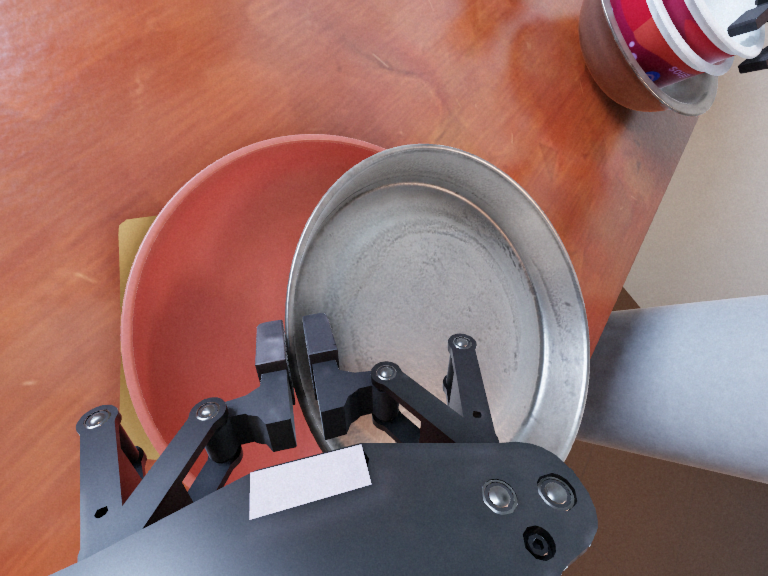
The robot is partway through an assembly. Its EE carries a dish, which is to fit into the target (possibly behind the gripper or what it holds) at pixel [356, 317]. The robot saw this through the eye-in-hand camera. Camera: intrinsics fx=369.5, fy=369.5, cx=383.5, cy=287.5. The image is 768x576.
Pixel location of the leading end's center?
(439, 325)
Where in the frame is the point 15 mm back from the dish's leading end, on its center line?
(463, 322)
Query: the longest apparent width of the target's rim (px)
386 px
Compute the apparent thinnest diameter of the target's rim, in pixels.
367 px
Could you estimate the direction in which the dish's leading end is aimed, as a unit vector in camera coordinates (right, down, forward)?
[-0.48, 0.18, 0.86]
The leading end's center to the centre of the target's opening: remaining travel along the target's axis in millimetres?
6.6 mm
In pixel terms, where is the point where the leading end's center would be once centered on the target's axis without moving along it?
(362, 316)
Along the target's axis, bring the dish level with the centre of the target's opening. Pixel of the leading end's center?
(431, 326)
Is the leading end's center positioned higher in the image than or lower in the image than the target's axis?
Lower
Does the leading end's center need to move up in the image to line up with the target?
Yes
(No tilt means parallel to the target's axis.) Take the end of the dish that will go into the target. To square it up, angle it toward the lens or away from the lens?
Away from the lens
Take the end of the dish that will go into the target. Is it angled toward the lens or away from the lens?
Toward the lens
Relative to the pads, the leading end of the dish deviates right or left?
Left
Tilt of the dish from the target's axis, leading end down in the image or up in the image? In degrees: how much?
Down, 1°
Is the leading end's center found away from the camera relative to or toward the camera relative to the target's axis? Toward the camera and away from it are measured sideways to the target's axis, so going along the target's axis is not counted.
Away
